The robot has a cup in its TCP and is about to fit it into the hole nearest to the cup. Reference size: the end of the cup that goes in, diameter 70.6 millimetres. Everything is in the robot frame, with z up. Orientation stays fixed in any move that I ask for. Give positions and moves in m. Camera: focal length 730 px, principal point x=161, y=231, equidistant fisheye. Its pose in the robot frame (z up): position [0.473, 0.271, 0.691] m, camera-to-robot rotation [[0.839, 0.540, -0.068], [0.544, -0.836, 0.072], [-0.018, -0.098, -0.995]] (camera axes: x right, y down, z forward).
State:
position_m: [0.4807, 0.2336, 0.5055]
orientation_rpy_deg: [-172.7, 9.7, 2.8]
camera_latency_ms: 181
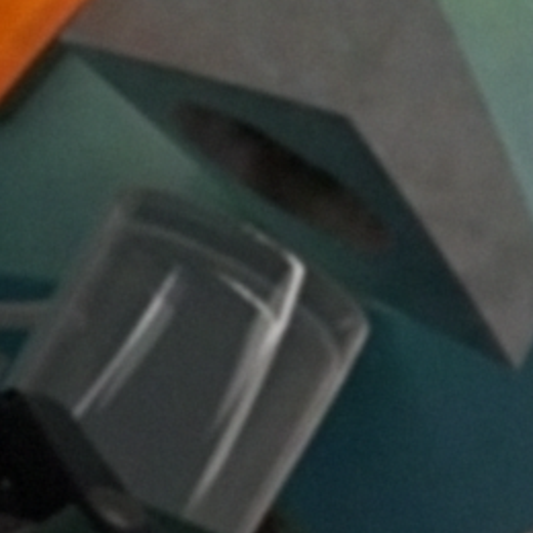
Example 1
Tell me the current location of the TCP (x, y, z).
[0.4807, 0.2336, 0.5055]
